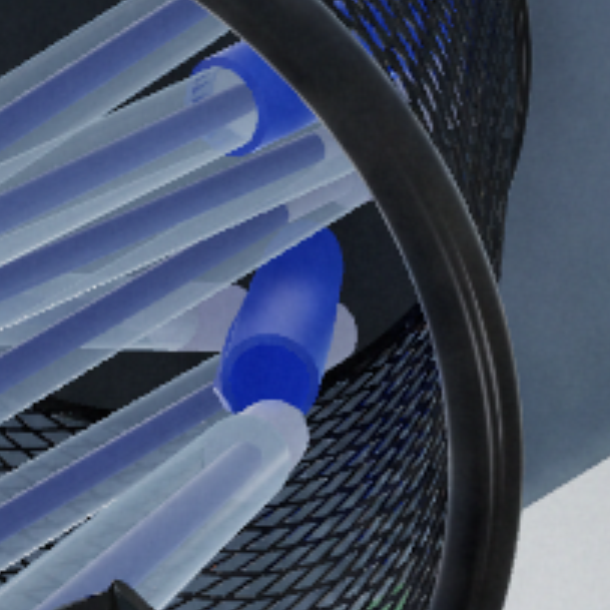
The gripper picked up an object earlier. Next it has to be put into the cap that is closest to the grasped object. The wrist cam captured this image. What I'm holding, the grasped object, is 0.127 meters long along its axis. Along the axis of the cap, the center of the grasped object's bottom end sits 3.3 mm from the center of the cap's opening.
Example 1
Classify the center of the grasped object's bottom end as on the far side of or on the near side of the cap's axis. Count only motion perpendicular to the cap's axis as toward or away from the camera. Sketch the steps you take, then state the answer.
Leading end at [298, 412], cap at [269, 381]
Gap along the axis ≈ 3.3 mm
Pushed straight in, it lands at [302, 399]
Its miss has a component of 8.5 px to the far side
Scale that way ≈ 9.88 px/mm
Offset = 8.5 / 9.88 = 0.9 mm
Final answer: Far side

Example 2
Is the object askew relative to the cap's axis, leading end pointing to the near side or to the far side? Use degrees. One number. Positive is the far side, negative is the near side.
+11

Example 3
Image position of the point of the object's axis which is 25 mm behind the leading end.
[245, 459]

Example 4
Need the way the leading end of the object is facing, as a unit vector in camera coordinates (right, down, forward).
[0.21, -0.20, 0.96]

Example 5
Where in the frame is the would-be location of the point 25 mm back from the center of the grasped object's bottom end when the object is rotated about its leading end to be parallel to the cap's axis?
[270, 526]

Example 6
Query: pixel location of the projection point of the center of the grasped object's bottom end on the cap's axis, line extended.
[265, 394]
